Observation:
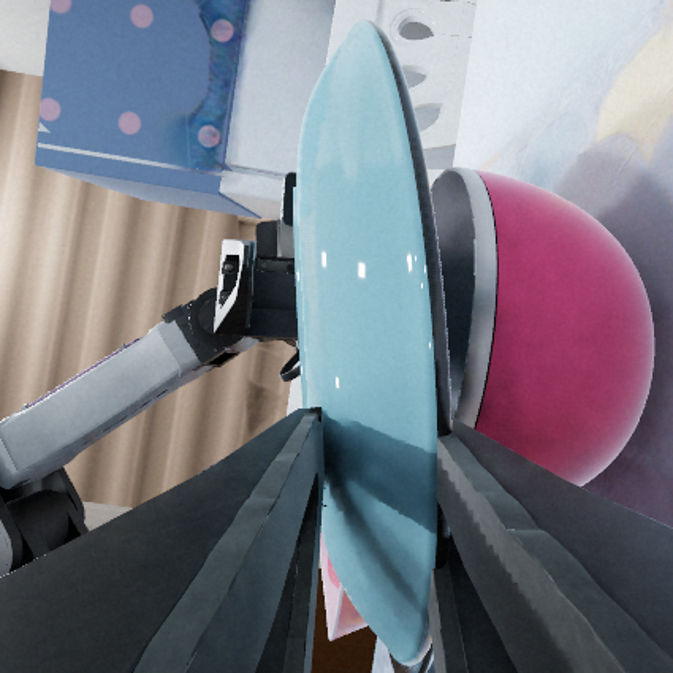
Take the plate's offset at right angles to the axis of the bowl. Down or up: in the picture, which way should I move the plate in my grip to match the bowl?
up
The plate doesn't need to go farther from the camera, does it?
Yes, it does.
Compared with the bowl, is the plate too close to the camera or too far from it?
Too close
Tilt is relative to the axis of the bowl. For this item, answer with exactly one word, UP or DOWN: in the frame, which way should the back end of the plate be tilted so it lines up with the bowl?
UP
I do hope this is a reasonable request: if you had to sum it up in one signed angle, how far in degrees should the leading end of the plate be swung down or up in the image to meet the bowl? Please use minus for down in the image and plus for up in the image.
-12°
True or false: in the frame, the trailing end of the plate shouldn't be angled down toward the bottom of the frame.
True
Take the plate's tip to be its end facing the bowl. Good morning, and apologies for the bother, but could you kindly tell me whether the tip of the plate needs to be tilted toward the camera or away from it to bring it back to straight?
Toward
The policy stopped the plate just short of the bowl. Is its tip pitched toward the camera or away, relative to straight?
Its tip is pitched away from the camera.
